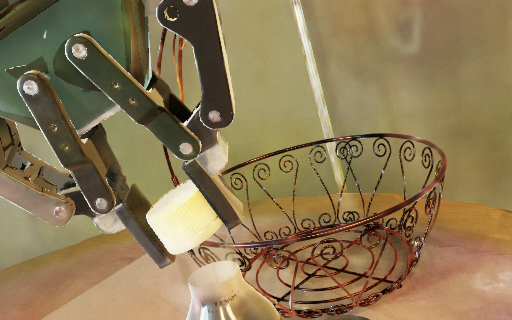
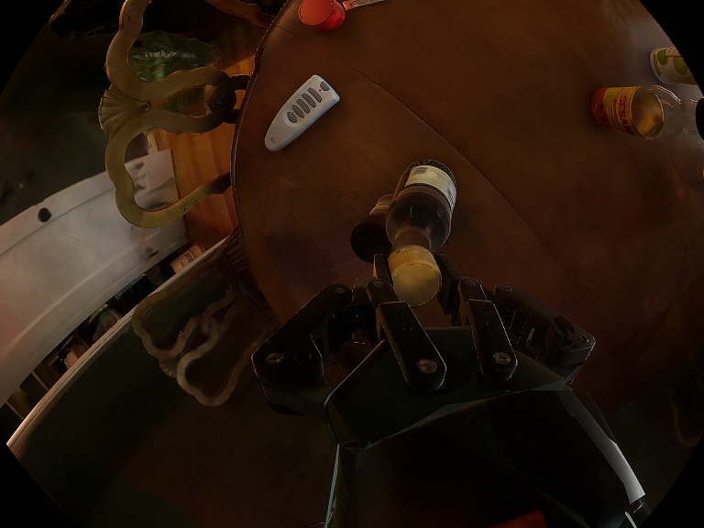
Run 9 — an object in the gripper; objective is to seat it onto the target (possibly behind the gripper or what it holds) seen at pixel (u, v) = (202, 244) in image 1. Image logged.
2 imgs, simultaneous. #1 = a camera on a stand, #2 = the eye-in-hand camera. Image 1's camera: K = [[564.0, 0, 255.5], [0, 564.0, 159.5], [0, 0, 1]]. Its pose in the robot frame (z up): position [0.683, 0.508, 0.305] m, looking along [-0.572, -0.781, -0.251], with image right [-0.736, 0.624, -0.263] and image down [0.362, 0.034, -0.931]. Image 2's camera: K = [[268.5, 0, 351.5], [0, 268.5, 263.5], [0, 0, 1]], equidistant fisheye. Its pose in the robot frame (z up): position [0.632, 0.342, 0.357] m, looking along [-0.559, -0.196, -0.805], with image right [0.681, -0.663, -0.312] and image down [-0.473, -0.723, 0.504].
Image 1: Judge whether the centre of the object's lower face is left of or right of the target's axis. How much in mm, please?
Left, 0.1 mm
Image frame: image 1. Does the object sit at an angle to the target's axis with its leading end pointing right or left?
Right
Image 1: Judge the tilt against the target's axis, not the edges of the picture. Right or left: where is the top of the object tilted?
left
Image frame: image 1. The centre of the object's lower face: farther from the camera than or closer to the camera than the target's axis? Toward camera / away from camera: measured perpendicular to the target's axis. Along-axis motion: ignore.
Farther
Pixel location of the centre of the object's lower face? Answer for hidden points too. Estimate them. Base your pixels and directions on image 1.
(197, 230)
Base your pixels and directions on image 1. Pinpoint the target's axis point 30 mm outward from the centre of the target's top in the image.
(183, 185)
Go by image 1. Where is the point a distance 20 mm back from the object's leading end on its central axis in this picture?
(174, 197)
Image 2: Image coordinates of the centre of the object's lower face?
(410, 269)
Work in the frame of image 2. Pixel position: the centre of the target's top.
(410, 259)
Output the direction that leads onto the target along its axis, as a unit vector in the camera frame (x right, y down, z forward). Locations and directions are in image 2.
[0.31, -0.50, 0.81]
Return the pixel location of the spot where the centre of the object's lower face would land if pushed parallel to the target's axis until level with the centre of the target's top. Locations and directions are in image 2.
(411, 264)
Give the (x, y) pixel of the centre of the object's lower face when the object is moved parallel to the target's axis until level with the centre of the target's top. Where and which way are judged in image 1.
(201, 241)
